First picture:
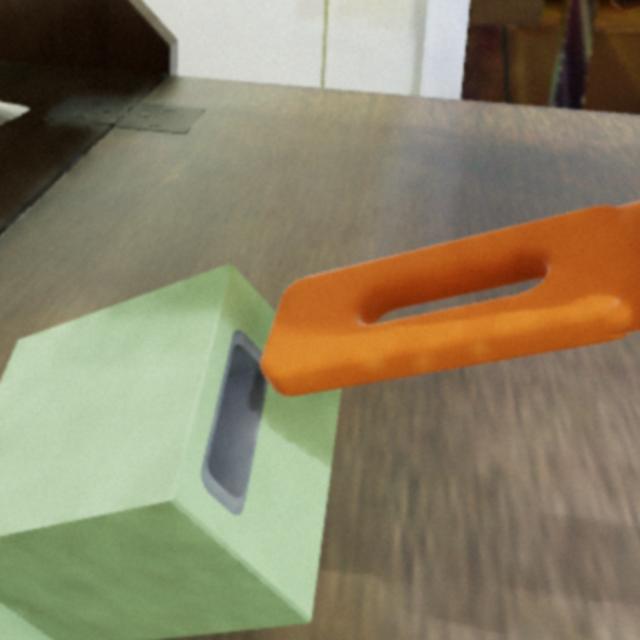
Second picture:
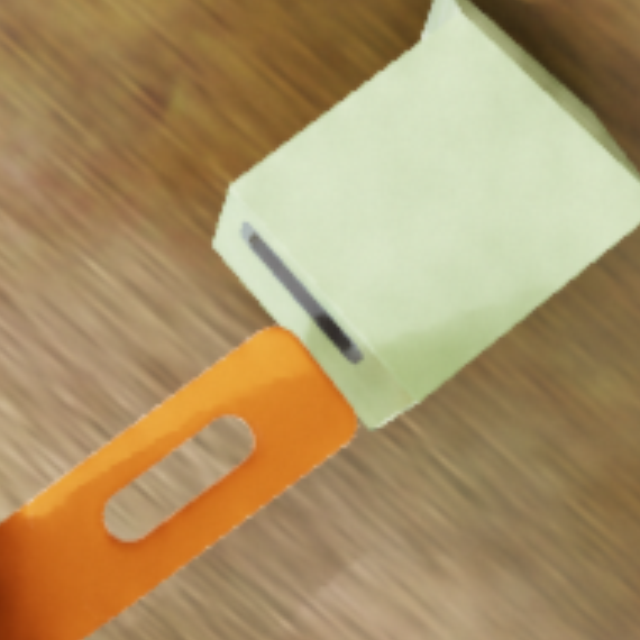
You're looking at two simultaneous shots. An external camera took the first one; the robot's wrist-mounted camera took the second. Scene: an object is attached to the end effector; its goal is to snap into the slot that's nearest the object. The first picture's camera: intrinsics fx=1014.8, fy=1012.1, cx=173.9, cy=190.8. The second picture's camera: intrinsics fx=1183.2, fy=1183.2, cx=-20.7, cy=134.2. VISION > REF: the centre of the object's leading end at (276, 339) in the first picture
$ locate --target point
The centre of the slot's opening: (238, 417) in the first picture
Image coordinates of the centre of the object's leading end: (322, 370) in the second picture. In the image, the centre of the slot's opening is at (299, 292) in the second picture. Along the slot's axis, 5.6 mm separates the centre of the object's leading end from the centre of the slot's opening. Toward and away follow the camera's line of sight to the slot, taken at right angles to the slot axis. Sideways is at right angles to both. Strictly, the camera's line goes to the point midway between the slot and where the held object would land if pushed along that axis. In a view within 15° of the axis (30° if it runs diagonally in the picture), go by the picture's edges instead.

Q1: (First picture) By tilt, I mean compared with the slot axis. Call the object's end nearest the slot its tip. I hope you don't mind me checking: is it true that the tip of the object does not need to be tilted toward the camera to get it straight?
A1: Yes
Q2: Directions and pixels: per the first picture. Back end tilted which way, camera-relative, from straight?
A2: Away from the camera.
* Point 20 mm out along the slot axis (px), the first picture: (361, 386)
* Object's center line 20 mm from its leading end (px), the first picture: (404, 311)
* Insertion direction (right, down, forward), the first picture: [-0.77, 0.33, 0.55]
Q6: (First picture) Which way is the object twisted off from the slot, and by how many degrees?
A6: Clockwise, 6°
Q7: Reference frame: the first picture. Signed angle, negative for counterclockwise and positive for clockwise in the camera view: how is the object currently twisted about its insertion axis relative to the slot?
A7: 6°
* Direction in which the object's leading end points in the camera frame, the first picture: [-0.80, 0.26, 0.54]
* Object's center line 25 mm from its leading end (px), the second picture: (190, 470)
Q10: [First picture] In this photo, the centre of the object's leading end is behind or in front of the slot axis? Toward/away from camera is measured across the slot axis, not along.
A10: Behind
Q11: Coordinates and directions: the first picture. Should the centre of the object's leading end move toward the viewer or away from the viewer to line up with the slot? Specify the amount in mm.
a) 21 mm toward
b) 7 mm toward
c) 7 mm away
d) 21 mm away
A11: b
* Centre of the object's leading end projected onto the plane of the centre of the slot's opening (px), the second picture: (351, 347)
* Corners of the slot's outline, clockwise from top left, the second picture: (253, 229), (354, 344), (344, 354), (248, 244)
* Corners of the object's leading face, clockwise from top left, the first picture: (281, 282), (299, 310), (272, 400), (251, 371)
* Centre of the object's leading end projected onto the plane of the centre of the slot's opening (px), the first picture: (245, 348)
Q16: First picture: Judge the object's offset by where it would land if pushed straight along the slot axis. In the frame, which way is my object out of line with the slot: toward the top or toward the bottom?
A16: top
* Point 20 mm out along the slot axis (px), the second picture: (199, 370)
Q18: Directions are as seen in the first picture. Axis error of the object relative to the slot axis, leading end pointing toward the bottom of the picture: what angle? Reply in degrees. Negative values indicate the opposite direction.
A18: -4
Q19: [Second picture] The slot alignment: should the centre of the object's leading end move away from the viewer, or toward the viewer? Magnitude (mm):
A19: 2 mm away
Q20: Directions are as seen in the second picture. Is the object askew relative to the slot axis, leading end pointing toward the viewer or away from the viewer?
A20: Toward
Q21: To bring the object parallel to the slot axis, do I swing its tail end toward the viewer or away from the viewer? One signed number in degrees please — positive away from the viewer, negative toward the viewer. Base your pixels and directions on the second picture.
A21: -4
